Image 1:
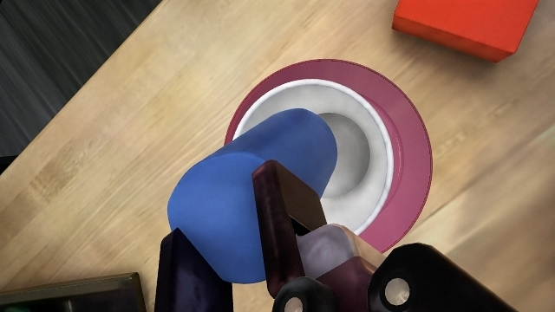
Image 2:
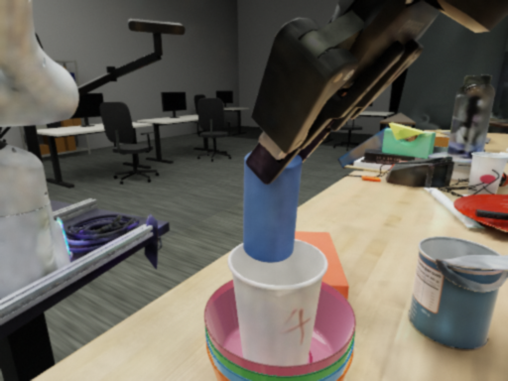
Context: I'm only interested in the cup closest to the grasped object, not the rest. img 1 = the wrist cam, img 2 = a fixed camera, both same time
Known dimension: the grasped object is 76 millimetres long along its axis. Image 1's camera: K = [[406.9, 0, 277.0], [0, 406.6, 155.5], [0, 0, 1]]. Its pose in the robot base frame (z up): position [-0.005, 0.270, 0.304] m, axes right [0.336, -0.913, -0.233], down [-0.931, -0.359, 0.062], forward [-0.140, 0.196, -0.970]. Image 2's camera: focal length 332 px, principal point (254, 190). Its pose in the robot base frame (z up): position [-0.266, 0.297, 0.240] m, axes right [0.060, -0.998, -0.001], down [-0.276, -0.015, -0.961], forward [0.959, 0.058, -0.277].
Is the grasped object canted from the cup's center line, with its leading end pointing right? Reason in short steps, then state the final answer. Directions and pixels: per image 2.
Leading end at (268, 246)
50 mm back along its center line: (272, 190)
If it were straight, that would be at (269, 185)
The difference has a component of 3.6 px right
At about 1.36 px/mm, that's 3.6 / 1.36 = 2.6 mm
Its tail end leans asin(2.6 / 50) = 3° that way, so its leading end points left
Final answer: no
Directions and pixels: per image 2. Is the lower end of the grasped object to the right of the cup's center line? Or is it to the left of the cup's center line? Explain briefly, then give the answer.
Leading end at (268, 246), cup at (277, 258)
Gap along the axis ≈ 6.8 mm
Pushed straight in, it lands at (268, 254)
Its miss has a component of 8.9 px left
Scale that way ≈ 1.27 px/mm
Offset = 8.9 / 1.27 = 7.0 mm
Final answer: left
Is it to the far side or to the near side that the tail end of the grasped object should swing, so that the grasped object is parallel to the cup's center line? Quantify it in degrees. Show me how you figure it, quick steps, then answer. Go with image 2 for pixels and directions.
If it were straight, the grasped object would be seen about 64° from end-on
It's seen about 53° from end-on
Its tail end leans 64 - 53 = 11° to the near side, so its leading end points to the far side
Final answer: far side, 11°
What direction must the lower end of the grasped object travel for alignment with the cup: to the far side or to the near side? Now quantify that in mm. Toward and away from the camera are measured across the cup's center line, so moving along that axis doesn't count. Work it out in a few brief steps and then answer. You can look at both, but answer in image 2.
Leading end at (268, 246), cup at (277, 258)
Gap along the axis ≈ 6.8 mm
Pushed straight in, it lands at (268, 254)
Its miss has a component of 3.3 px to the far side
Scale that way ≈ 0.59 px/mm
Offset = 3.3 / 0.59 = 5.6 mm
Final answer: near side, 5.6 mm
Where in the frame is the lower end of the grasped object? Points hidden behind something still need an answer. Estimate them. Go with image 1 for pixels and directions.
(293, 151)
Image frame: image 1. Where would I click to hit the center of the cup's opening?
(306, 167)
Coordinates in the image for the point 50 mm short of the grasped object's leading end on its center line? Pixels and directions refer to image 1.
(262, 188)
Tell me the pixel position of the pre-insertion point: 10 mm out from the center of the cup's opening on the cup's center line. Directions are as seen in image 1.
(302, 169)
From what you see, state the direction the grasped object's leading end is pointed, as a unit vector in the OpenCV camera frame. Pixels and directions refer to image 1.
[0.24, -0.26, 0.94]
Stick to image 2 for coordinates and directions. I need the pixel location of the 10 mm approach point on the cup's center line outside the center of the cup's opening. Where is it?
(277, 246)
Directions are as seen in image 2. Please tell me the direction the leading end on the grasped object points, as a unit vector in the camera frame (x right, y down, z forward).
[-0.04, 0.89, 0.46]
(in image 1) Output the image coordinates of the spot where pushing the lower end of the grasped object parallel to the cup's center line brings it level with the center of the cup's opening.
(296, 150)
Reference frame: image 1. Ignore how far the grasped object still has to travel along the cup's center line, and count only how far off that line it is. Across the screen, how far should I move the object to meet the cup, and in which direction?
4.6 mm to the right
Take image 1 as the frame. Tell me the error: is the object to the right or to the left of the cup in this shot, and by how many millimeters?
To the left, 4.6 millimeters
